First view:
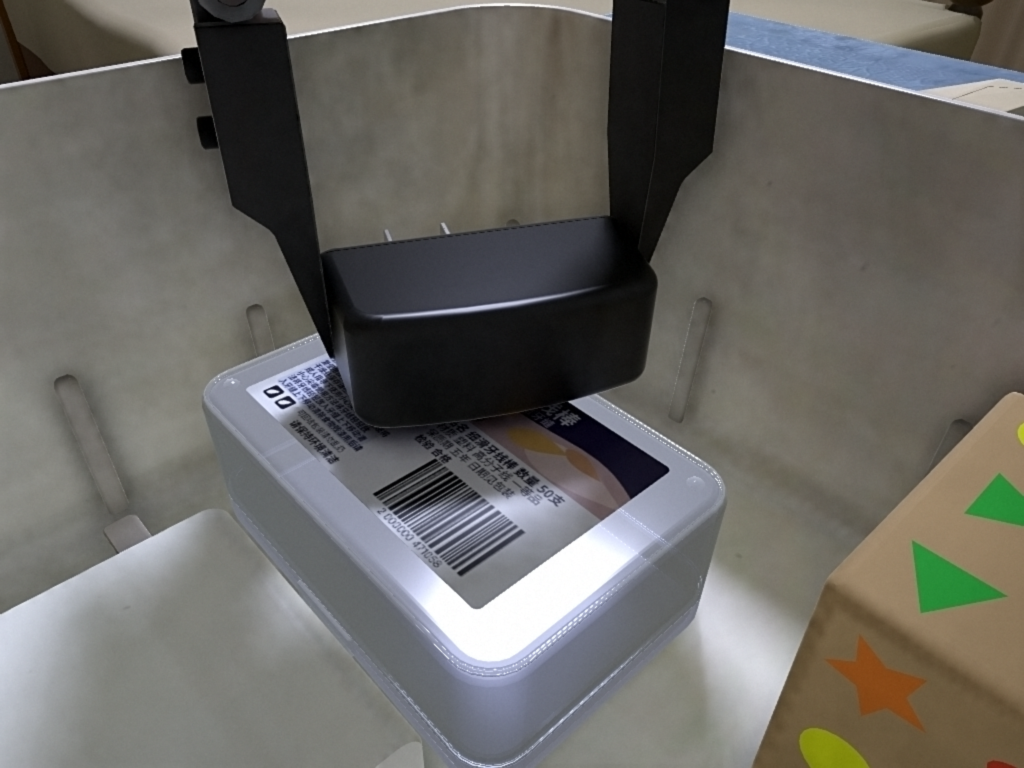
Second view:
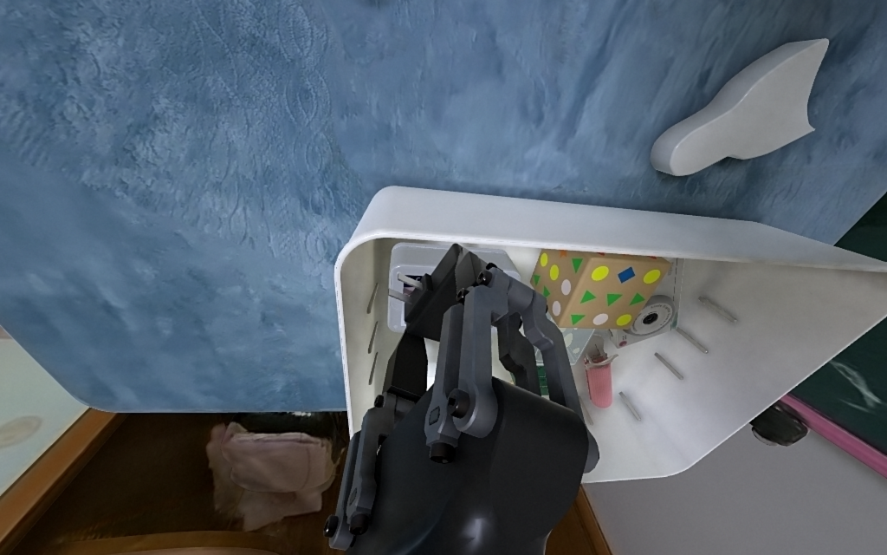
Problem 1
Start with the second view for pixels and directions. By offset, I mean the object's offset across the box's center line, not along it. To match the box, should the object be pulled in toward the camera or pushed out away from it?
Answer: Pushed out
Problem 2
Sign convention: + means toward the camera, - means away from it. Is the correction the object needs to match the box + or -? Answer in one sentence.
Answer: The correction is -.
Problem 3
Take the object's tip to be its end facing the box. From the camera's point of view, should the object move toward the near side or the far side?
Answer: Toward the far side.
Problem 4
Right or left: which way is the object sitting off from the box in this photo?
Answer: left
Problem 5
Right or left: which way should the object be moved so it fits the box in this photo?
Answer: right
